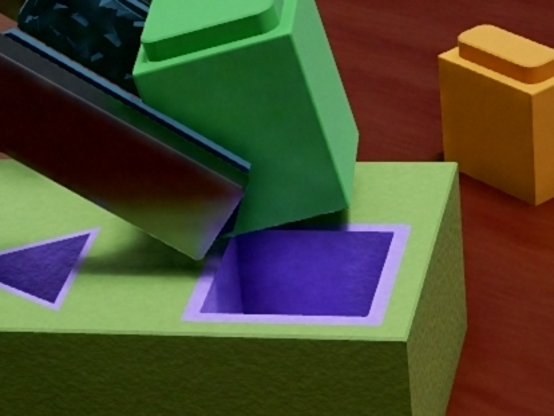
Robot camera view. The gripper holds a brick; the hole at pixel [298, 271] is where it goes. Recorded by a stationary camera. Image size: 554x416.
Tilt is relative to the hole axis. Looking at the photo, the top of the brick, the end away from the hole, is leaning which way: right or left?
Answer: left
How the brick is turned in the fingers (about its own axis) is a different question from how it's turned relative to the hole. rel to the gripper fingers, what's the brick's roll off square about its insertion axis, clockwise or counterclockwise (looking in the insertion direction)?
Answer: counterclockwise
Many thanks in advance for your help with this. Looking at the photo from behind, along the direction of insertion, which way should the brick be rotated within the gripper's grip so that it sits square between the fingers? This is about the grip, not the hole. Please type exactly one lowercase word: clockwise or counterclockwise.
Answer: clockwise
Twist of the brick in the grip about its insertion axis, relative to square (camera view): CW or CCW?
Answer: CCW
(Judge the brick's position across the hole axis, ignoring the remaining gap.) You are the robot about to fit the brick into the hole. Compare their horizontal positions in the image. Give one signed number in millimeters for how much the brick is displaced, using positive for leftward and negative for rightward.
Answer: +2.2 mm
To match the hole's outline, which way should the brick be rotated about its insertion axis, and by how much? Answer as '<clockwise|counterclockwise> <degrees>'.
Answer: clockwise 7
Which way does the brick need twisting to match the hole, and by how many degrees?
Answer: Clockwise, 7°
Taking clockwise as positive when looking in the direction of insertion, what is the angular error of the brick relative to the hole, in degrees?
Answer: -7°
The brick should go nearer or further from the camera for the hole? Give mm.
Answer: Nearer, 23.9 mm.
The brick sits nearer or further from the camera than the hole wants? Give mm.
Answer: Further, 23.9 mm.
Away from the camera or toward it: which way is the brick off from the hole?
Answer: away
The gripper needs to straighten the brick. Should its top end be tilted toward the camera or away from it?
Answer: toward
